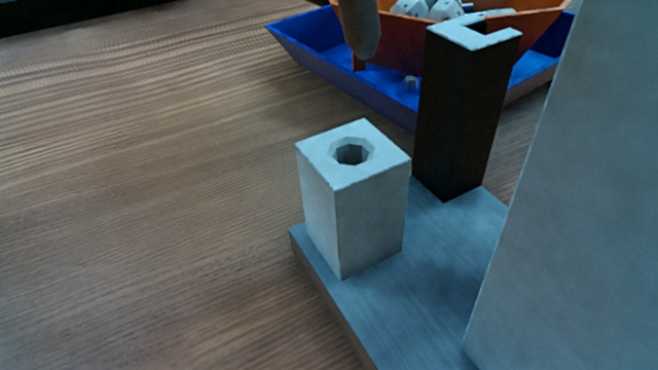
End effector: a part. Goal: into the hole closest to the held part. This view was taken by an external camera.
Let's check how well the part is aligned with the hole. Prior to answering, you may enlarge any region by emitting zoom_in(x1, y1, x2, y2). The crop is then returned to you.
zoom_in(200, 0, 450, 250)
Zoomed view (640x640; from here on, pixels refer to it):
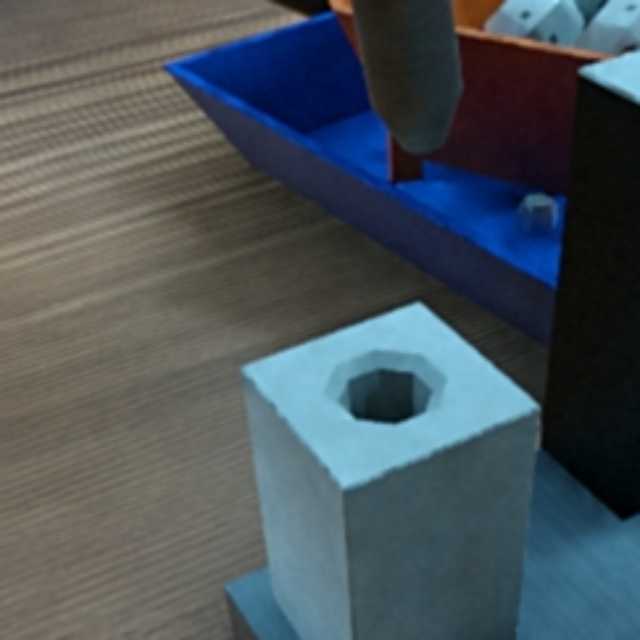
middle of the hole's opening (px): [385, 385]
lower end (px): [423, 141]
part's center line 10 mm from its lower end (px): [407, 40]
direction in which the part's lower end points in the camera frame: [0.21, 0.58, 0.79]
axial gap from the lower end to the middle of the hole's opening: 28.2 mm
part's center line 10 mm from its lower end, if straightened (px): [424, 26]
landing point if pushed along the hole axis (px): [422, 388]
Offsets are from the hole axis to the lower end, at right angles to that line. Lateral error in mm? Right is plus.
4.1 mm
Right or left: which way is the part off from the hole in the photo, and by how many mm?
Right, 4.1 mm
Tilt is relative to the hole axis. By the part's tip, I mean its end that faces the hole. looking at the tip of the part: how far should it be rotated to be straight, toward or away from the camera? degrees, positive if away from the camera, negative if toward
-12°
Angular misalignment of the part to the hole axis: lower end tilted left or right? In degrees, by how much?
8° right
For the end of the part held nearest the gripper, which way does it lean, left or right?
left
